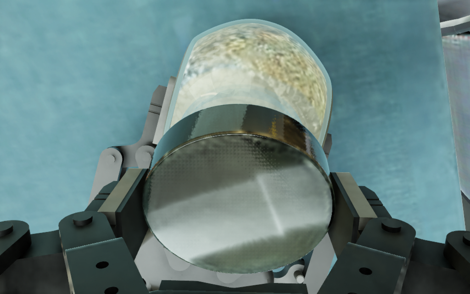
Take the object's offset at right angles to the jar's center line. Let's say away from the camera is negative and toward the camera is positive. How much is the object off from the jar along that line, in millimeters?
+5.7 mm
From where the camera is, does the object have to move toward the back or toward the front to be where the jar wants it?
back
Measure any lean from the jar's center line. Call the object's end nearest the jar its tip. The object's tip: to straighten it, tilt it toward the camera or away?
Away, by 11°.
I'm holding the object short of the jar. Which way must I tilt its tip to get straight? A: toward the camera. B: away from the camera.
B
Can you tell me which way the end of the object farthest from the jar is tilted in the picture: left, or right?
Right
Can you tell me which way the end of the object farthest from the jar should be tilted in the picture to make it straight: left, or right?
Left
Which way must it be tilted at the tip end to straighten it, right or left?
right
